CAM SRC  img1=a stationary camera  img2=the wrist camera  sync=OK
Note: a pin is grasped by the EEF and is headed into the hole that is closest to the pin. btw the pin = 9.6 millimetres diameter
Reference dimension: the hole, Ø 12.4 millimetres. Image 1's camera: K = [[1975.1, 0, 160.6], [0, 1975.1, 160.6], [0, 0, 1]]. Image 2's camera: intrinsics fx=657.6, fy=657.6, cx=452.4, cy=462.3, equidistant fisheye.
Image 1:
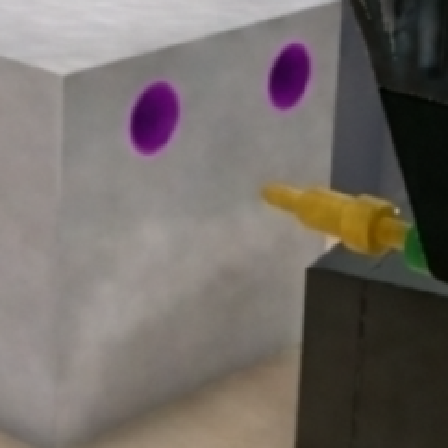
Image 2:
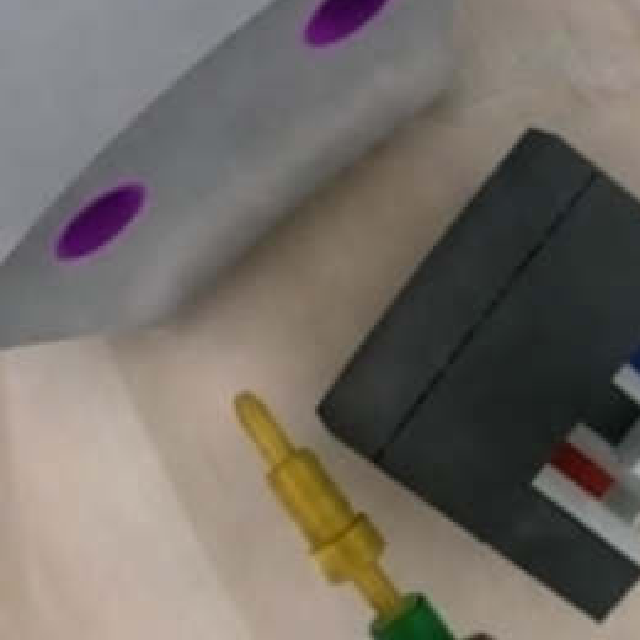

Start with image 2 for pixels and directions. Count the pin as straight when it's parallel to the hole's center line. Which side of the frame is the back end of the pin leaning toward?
Left

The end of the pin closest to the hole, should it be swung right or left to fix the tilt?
It should be swung left.

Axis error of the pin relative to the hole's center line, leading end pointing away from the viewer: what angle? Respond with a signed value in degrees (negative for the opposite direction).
1

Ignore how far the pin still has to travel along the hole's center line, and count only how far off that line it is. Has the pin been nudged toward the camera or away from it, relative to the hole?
Away from it

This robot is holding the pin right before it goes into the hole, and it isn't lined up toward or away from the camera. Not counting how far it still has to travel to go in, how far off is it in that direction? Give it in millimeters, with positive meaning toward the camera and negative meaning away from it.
-6.8 mm
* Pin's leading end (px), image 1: [264, 192]
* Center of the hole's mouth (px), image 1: [154, 118]
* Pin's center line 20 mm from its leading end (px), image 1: [348, 218]
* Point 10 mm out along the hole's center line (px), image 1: [194, 131]
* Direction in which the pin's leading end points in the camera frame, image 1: [-0.69, -0.22, 0.69]
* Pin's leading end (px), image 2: [239, 394]
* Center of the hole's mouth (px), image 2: [101, 223]
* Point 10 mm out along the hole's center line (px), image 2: [143, 280]
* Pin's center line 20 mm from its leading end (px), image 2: [325, 518]
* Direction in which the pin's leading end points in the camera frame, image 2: [-0.55, -0.82, -0.16]
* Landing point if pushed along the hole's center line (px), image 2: [116, 235]
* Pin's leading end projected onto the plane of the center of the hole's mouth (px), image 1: [147, 153]
